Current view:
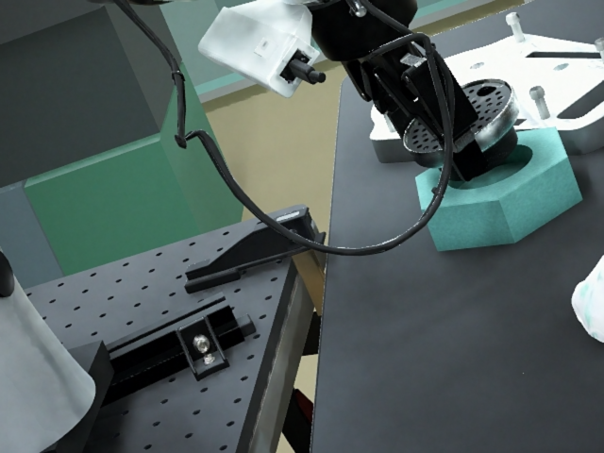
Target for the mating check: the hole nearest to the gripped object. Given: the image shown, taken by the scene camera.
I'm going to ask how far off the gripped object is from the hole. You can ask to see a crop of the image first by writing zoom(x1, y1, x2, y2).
zoom(410, 80, 580, 250)
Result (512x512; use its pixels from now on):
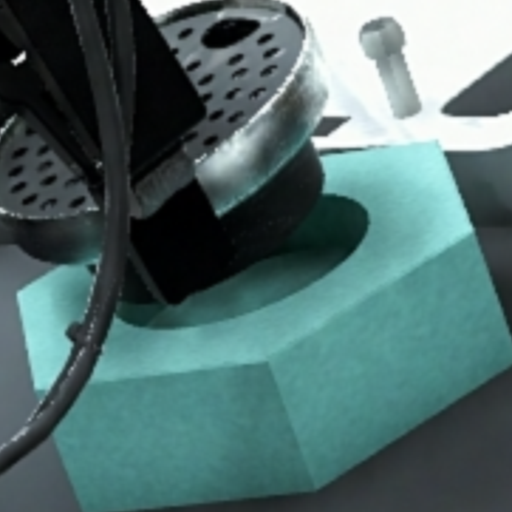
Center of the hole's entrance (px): (239, 260)
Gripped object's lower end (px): (211, 225)
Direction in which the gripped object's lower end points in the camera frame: [0.49, 0.77, 0.41]
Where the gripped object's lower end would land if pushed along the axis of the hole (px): (222, 255)
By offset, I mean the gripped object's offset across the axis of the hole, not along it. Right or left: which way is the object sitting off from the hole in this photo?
left
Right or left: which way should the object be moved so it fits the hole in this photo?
right
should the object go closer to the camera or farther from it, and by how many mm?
closer to the camera, 6.8 mm
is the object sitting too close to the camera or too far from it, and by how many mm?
too far from the camera, 6.8 mm
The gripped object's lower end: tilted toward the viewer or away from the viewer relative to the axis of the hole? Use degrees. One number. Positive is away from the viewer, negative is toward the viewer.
+4
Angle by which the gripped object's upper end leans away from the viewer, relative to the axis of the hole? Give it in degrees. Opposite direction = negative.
-4
